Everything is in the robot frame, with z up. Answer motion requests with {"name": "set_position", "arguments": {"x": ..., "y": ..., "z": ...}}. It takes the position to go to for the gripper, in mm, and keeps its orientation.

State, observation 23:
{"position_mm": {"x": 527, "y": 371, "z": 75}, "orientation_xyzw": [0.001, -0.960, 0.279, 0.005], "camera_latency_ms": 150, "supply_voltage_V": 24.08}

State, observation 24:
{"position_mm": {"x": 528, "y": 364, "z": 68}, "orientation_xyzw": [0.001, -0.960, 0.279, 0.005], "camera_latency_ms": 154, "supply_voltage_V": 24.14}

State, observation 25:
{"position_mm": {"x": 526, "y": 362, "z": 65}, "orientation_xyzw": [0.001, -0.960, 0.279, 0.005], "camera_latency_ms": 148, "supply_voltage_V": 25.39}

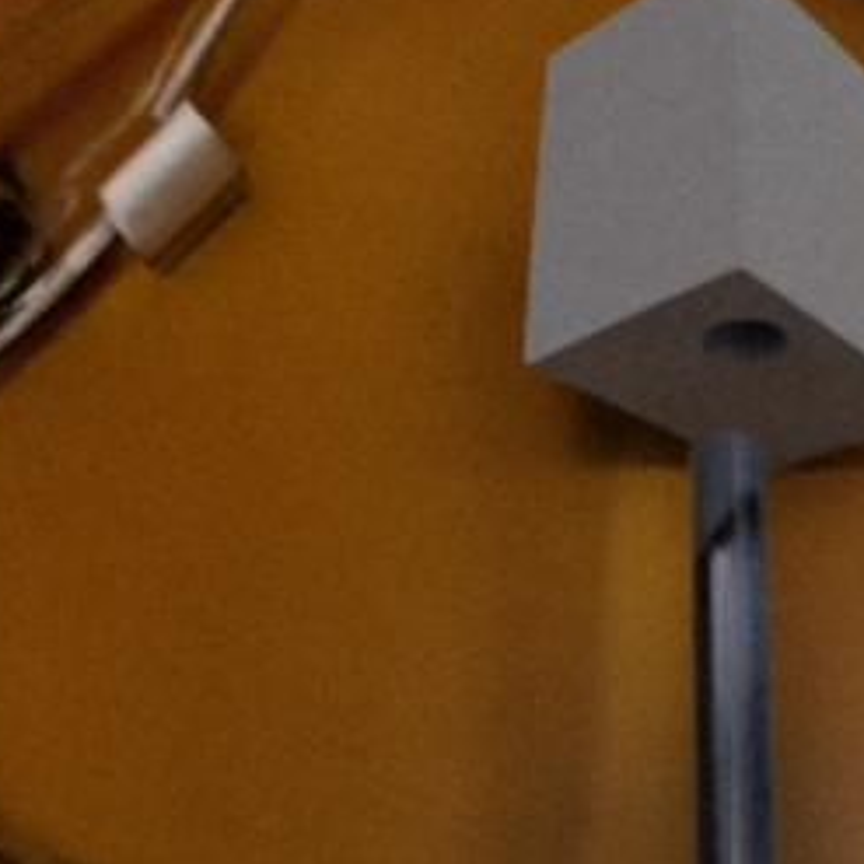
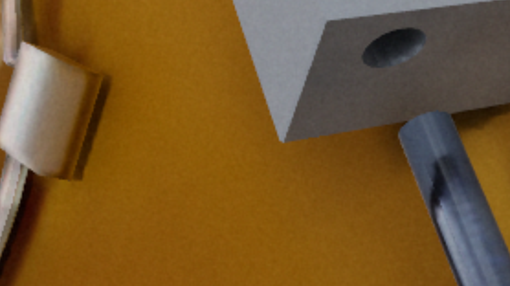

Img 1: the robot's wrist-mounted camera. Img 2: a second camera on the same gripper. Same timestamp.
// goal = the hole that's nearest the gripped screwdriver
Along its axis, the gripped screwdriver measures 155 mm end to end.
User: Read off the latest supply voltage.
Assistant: 25.39 V
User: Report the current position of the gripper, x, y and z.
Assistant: {"x": 526, "y": 362, "z": 65}
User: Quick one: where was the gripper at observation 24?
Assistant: {"x": 528, "y": 364, "z": 68}
